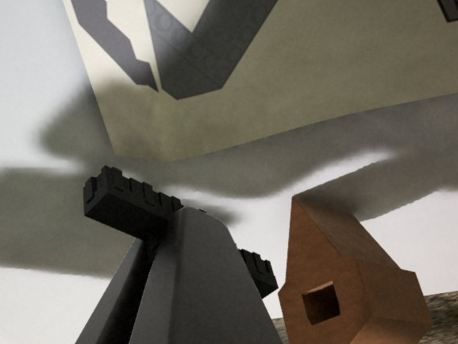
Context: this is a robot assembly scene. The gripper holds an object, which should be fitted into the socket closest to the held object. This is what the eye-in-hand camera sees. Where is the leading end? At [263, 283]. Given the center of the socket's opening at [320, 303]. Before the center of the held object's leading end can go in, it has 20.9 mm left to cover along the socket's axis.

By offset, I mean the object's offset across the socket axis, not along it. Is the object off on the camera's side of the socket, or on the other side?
the camera's side
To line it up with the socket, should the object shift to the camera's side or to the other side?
the other side
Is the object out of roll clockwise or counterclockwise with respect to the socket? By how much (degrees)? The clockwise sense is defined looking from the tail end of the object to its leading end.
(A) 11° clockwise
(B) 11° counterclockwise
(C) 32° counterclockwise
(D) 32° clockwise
B
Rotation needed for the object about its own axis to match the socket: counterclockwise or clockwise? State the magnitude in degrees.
11° clockwise
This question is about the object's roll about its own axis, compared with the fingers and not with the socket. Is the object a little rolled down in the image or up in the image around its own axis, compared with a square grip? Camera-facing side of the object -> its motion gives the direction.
Up
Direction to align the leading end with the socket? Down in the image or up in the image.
Down
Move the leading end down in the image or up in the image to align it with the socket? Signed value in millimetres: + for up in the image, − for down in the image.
-2.5
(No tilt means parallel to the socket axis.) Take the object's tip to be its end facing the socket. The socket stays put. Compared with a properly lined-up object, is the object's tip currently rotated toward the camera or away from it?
The tip is rotated 4° toward the camera.
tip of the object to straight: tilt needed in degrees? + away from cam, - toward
+4°
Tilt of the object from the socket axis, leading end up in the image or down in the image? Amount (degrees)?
11° down
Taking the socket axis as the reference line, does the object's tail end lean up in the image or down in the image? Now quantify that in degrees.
11° up
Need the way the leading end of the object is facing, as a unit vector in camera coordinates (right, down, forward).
[0.77, 0.36, 0.53]
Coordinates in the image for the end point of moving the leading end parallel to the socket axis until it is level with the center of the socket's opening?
[324, 293]
